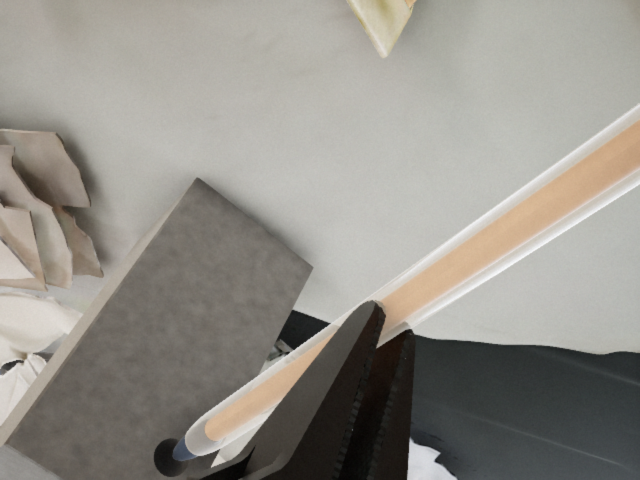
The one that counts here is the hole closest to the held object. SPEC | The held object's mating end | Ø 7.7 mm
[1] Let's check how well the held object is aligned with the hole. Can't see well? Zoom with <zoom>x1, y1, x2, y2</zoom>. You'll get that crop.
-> <zoom>120, 340, 260, 480</zoom>
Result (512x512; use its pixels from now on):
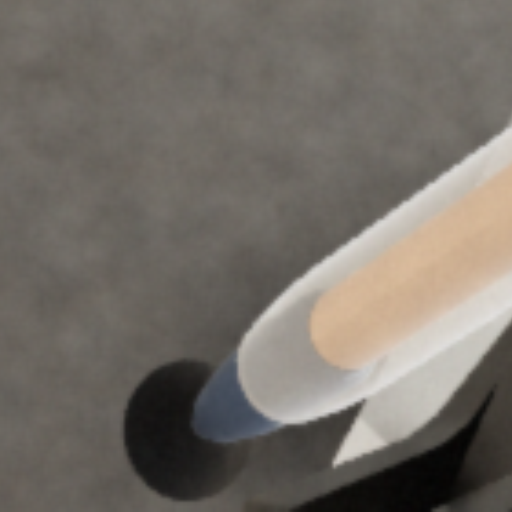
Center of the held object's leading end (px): (203, 425)
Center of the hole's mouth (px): (189, 429)
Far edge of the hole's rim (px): (249, 405)
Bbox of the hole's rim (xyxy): [123, 359, 252, 501]
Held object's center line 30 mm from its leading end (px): (445, 262)
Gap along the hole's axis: 2.9 mm
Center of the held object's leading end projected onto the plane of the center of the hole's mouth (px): (185, 432)

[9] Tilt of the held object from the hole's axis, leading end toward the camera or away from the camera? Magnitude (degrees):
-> Toward, 6 deg

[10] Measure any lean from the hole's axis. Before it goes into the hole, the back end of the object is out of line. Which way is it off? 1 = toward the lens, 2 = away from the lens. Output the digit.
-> 2

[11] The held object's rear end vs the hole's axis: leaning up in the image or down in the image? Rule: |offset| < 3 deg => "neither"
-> Up

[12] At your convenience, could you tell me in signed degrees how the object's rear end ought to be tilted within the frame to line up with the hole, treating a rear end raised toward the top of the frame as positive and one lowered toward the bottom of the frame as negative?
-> -6°
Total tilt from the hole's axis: 8 deg
